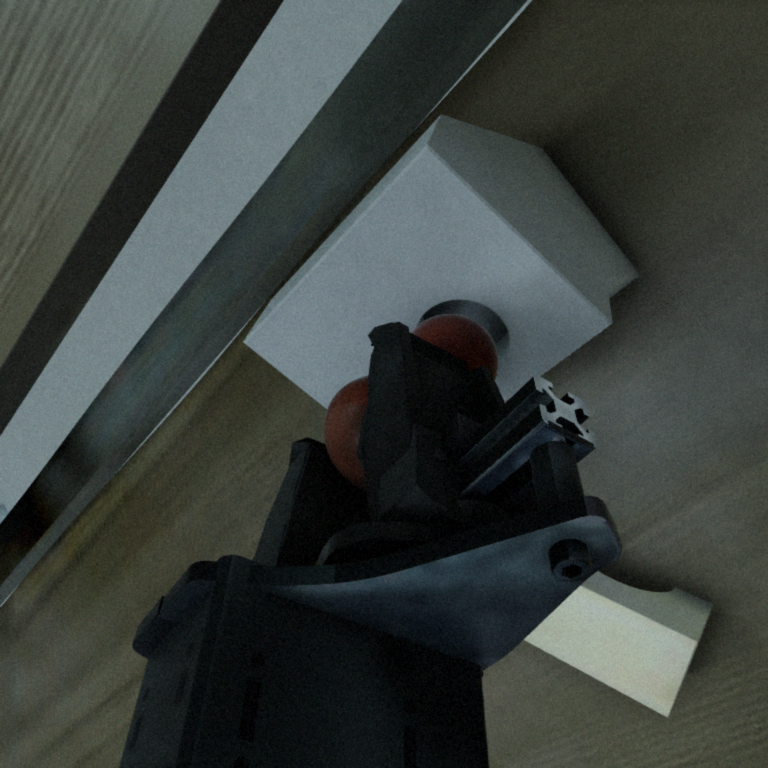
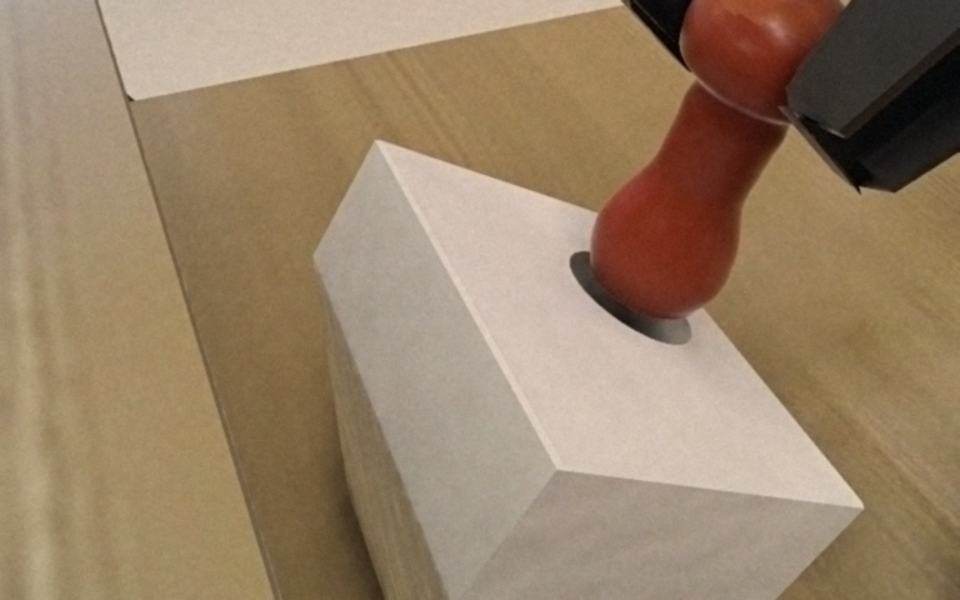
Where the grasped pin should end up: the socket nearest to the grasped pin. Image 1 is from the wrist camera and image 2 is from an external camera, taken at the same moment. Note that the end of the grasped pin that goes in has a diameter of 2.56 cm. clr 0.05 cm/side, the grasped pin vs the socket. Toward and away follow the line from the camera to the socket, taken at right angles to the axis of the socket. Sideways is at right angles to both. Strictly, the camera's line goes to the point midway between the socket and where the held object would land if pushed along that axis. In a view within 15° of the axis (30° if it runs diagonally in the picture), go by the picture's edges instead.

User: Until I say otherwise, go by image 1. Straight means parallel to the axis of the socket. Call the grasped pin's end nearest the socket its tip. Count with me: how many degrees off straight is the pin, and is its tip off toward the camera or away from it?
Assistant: 4 degrees, away from the camera.
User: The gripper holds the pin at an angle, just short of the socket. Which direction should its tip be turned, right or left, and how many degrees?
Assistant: Left, 15 degrees
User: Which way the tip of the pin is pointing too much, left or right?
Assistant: It points too much to the right.
